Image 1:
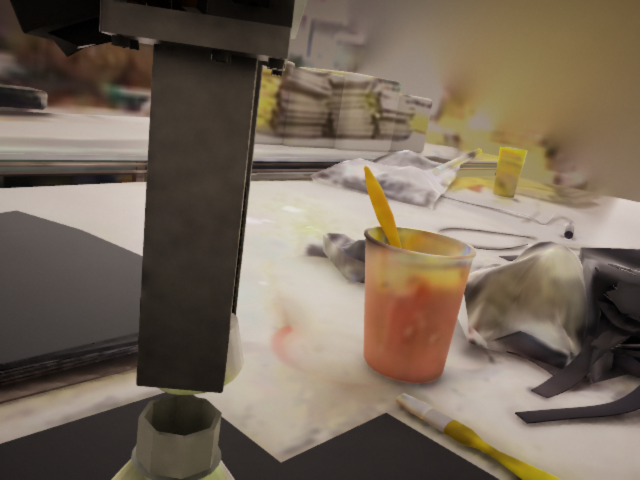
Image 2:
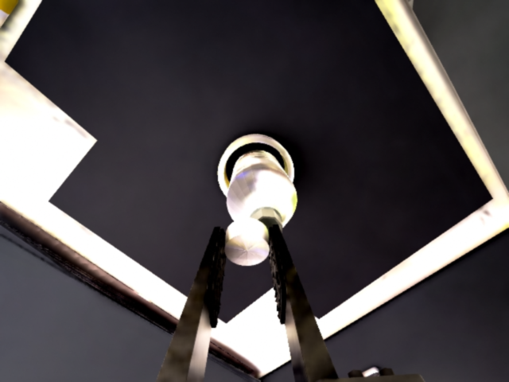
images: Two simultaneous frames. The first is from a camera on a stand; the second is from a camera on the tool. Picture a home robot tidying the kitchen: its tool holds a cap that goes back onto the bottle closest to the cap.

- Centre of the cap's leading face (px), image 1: (198, 373)
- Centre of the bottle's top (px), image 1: (181, 415)
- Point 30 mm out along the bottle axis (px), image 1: (190, 319)
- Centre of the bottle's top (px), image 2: (267, 230)
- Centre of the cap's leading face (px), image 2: (247, 232)
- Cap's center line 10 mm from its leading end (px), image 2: (247, 243)
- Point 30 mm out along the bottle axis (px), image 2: (271, 256)
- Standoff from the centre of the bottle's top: 6.0 mm
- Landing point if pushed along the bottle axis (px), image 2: (247, 228)
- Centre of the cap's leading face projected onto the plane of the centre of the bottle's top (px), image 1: (196, 391)

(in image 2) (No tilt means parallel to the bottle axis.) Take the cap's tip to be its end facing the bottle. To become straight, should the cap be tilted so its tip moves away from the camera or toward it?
It should be tilted so its tip moves away from the camera.

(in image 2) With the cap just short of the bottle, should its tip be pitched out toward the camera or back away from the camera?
Back away from the camera

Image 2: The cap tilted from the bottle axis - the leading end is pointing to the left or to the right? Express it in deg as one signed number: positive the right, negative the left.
2

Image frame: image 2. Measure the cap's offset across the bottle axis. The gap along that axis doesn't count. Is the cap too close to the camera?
Yes.

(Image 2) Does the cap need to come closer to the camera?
No.

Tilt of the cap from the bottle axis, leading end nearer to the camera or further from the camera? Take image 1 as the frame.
Nearer
